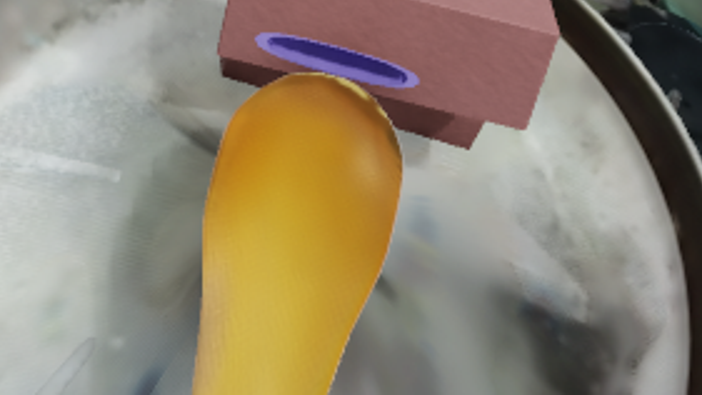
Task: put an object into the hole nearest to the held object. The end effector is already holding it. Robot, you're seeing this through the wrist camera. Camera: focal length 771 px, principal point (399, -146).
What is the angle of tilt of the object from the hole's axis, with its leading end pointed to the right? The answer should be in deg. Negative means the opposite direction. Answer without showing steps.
0
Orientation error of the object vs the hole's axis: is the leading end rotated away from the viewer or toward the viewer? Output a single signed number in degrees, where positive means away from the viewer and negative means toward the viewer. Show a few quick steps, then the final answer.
If it were straight, the object would be seen about 34° from end-on
It's seen about 37° from end-on
Its rear end leans 37 - 34 = 3° away from the viewer, so its leading end points toward the viewer
Answer: -3
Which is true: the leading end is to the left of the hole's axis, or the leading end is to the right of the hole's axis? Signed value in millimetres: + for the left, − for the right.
0.2
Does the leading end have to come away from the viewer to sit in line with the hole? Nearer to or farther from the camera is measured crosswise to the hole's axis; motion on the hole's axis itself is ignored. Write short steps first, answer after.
Leading end at (332, 78), hole at (337, 61)
Gap along the axis ≈ 4.0 mm
Pushed straight in, it lands at (334, 71)
Its miss has a component of 10.6 px away from the viewer
Scale that way ≈ 3.03 px/mm
Offset = 10.6 / 3.03 = 3.5 mm
Answer: No
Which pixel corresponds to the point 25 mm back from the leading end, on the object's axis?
(317, 139)
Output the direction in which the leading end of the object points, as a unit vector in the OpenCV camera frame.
[0.06, -0.35, 0.94]
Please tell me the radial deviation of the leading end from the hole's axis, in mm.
3.5 mm
